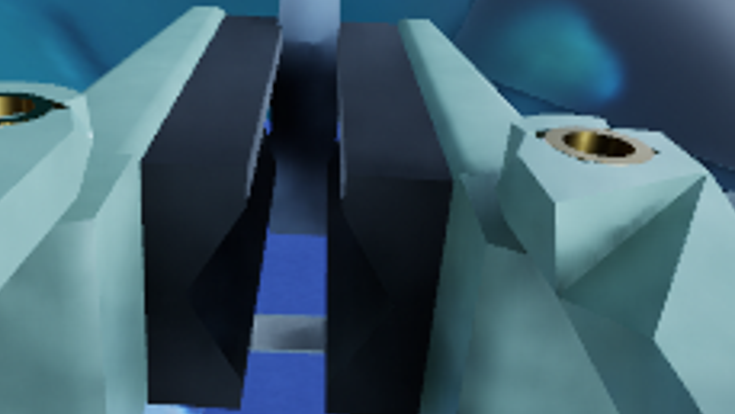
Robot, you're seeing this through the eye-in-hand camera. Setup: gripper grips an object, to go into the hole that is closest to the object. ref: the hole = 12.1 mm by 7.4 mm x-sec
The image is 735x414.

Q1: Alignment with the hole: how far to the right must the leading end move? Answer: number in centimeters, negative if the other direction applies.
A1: -0.1

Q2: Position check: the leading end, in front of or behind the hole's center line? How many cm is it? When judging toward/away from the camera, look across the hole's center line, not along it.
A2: In front, 0.2 cm

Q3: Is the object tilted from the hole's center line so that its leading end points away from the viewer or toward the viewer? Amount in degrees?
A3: Toward, 7.7°

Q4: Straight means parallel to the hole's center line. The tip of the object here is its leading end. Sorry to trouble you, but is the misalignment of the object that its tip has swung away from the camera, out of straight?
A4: No
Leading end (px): [298, 228]
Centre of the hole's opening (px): [288, 333]
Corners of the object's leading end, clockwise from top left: [271, 220], [327, 223], [327, 236], [269, 233]
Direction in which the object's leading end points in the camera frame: [-0.04, 0.90, 0.44]
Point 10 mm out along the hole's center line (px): [291, 286]
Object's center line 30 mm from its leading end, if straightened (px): [309, 29]
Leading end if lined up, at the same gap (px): [294, 219]
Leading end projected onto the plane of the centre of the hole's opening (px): [292, 343]
